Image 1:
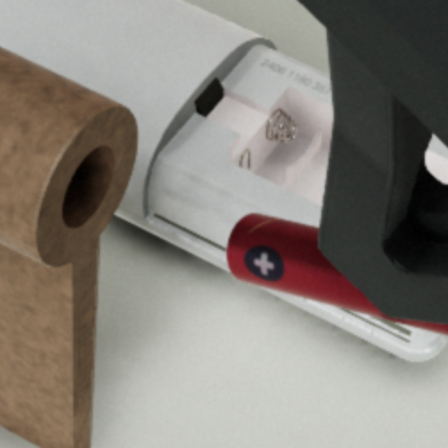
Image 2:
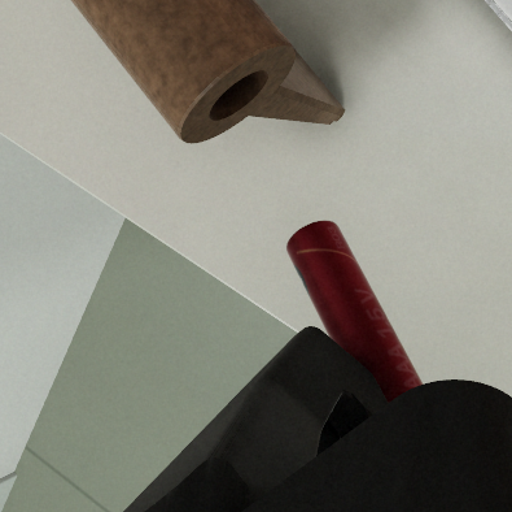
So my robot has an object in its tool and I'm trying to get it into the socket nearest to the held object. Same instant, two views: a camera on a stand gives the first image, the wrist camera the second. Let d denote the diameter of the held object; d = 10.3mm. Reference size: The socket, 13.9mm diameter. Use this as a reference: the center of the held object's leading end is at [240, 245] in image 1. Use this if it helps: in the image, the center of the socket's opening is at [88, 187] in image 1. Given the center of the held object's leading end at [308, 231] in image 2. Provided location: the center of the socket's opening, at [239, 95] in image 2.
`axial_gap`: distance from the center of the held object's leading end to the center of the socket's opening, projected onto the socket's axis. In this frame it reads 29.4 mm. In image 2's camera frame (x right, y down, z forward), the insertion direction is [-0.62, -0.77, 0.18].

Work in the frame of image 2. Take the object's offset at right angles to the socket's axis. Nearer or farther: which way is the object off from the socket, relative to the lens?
Nearer

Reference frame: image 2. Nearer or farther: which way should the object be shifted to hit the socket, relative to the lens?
Farther

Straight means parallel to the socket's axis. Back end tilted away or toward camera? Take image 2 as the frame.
toward

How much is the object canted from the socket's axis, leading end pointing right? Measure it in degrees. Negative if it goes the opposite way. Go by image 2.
10

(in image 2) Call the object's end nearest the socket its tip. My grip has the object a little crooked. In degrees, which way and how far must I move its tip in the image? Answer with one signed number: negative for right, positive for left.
10°

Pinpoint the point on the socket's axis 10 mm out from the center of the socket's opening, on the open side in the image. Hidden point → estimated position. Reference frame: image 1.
[142, 213]

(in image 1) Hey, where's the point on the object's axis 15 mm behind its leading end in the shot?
[323, 265]

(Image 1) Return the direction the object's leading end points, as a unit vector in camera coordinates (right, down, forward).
[-0.79, -0.17, 0.59]

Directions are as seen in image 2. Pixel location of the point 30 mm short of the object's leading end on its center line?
[384, 377]

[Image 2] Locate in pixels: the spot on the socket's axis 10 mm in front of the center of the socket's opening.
[271, 136]

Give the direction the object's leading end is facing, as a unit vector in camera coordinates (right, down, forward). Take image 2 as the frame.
[-0.41, -0.78, 0.47]

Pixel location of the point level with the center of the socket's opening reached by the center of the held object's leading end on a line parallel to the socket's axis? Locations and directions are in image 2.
[208, 106]

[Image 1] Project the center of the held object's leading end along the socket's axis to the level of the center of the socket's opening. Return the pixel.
[74, 163]

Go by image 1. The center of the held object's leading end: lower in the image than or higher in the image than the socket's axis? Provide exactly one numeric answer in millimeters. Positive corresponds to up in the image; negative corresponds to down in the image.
2.2

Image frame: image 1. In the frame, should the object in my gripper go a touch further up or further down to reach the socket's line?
down
